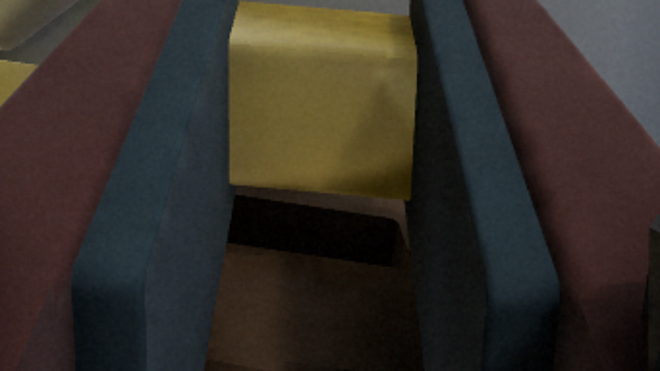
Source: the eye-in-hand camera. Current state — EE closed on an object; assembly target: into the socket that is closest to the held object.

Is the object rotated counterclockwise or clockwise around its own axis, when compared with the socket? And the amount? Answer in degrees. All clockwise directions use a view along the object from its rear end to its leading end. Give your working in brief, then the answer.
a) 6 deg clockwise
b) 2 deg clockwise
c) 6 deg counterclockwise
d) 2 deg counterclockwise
Across its leading end, its midline runs from [188, 154] to [425, 175]
Matched to the socket, that would run from [187, 159] to [424, 171]
So it's rolled about 6° clockwise
Answer: a

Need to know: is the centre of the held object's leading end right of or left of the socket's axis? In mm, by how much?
0.4 mm right

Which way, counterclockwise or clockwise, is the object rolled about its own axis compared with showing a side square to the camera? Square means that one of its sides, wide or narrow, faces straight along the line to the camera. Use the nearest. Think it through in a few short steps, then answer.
Across its leading end, its midline runs from [188, 154] to [425, 175]
Square to the camera, that would run from [187, 157] to [424, 173]
So it's rolled about 4° clockwise
Answer: Clockwise

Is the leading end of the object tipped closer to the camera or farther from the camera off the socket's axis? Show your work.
If it were straight, the object would be seen about 75° from end-on
It's seen about 69° from end-on
Its rear end leans 75 - 69 = 6° closer to the camera, so its leading end points farther from the camera
Answer: Farther

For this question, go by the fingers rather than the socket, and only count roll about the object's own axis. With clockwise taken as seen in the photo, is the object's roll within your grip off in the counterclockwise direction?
No

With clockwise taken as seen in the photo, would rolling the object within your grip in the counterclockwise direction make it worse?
No

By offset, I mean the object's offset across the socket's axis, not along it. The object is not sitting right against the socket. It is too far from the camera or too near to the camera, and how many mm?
Too near to the camera, by 7.6 mm.

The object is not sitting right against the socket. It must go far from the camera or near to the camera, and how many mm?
Far from the camera, by 7.6 mm.
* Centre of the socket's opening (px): [290, 226]
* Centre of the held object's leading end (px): [306, 165]
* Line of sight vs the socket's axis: 73 deg
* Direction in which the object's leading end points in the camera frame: [-0.07, 0.92, 0.39]

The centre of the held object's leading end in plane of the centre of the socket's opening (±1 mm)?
No
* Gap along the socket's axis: 7.8 mm
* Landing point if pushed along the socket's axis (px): [291, 253]
